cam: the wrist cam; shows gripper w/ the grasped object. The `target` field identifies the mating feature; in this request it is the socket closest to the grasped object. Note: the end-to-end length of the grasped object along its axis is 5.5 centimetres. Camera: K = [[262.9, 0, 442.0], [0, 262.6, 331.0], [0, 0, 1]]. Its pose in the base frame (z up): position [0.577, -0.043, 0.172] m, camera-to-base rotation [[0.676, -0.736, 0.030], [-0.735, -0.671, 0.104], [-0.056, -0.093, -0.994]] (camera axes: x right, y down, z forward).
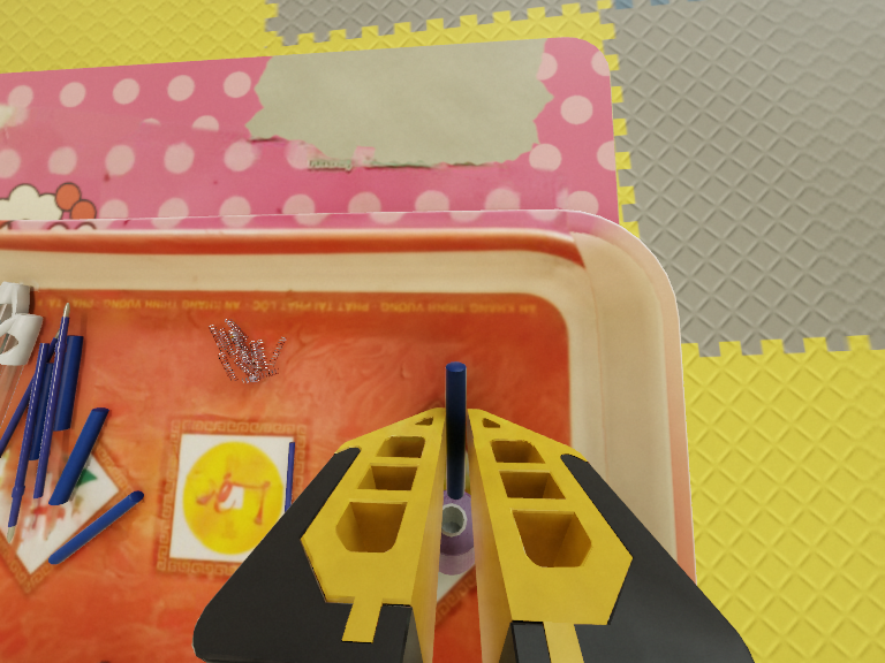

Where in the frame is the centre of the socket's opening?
(451, 519)

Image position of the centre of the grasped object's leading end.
(455, 492)

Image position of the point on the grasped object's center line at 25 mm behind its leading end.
(455, 441)

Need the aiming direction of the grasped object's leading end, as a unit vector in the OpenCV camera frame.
[0.02, 0.94, 0.35]

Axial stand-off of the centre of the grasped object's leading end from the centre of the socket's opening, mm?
13.3 mm

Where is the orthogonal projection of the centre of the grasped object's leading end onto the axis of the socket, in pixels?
(451, 498)

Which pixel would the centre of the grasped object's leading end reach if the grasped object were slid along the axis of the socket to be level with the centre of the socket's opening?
(455, 512)

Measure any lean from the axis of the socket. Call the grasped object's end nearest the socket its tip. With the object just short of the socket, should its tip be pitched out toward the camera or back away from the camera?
Back away from the camera

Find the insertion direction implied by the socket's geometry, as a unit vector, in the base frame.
[-0.64, -0.57, -0.52]

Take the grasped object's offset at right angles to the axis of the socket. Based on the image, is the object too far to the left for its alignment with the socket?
No

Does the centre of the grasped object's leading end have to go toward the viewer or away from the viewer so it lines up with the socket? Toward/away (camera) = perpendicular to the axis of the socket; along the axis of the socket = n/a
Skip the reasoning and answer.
toward

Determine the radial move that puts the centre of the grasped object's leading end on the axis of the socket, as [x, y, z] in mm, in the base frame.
[-2.0, 0.3, 2.1]

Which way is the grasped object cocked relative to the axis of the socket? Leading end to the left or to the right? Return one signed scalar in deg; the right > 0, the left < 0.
0
